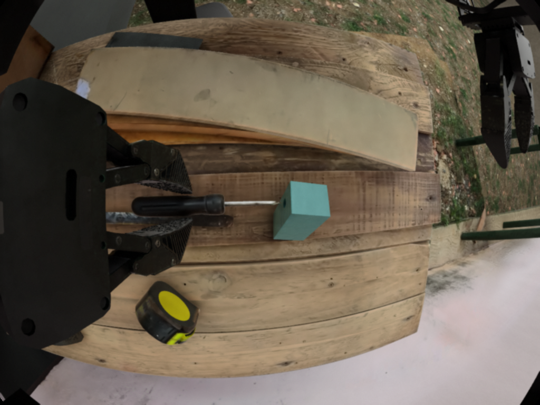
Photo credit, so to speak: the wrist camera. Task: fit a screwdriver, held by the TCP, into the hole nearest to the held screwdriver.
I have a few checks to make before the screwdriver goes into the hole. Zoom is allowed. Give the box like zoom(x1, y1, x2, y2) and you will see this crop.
zoom(210, 140, 310, 240)
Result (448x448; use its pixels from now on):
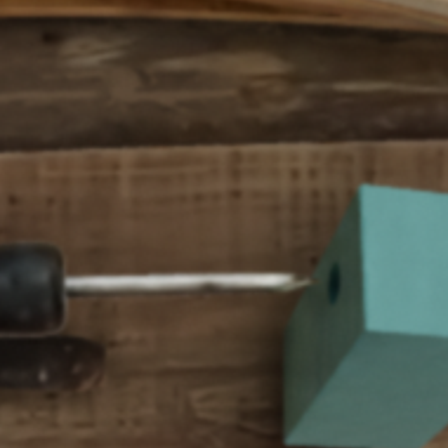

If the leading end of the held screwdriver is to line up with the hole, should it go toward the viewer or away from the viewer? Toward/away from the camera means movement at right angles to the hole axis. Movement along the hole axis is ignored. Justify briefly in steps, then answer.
Leading end at (319, 281), hole at (334, 283)
Gap along the axis ≈ 2.0 mm
Pushed straight in, it lands at (328, 282)
Its miss has a component of 5.5 px away from the viewer
Scale that way ≈ 1.1 px/mm
Offset = 5.5 / 1.1 = 5.0 mm
Final answer: toward

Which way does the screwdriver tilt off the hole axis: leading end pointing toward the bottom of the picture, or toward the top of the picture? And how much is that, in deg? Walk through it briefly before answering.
Leading end at (319, 281)
50 mm back along its center line: (76, 286)
If it were straight, that would be at (77, 260)
The difference has a component of 26.2 px toward the bottom of the picture
At about 4.95 px/mm, that's 26.2 / 4.95 = 5.3 mm
Its back end leans asin(5.3 / 50) = 6° that way, so its leading end points toward the top of the picture
Final answer: up, 6°

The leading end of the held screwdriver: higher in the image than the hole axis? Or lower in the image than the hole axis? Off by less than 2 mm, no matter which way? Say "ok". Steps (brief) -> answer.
Leading end at (319, 281), hole at (334, 283)
Gap along the axis ≈ 2.0 mm
Pushed straight in, it lands at (328, 282)
Its miss has a component of 0.8 px toward the top of the picture
Scale that way ≈ 4.86 px/mm
Offset = 0.8 / 4.86 = 0.2 mm
Final answer: ok
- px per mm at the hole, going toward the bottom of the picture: 4.9
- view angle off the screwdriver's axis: 78°
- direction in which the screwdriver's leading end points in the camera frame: [0.99, -0.02, 0.16]
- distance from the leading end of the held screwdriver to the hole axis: 5.0 mm
